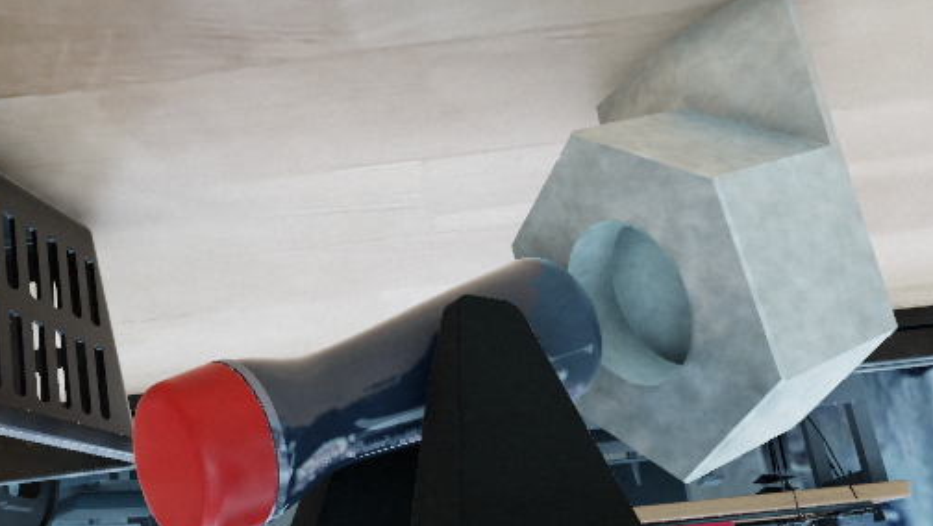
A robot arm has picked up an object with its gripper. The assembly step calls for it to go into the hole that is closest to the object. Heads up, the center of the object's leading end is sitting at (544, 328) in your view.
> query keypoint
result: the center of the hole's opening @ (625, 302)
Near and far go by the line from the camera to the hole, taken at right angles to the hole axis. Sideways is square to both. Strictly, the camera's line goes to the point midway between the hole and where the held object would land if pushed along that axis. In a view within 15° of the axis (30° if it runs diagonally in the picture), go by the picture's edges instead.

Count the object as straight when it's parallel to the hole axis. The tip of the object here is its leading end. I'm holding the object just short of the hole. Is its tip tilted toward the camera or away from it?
Away from the camera.

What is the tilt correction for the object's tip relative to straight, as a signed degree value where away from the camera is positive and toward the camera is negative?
-10°

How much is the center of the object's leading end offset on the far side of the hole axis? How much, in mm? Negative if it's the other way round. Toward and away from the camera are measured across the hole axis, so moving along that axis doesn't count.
+8.2

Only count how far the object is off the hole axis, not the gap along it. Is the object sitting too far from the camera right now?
Yes
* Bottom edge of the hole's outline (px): (657, 384)
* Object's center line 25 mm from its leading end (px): (425, 372)
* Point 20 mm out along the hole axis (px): (524, 338)
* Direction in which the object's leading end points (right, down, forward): [0.73, -0.10, 0.68]
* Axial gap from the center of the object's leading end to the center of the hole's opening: 9.9 mm
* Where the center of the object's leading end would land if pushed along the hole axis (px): (591, 312)
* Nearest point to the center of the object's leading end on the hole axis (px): (577, 319)
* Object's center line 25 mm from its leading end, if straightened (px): (407, 376)
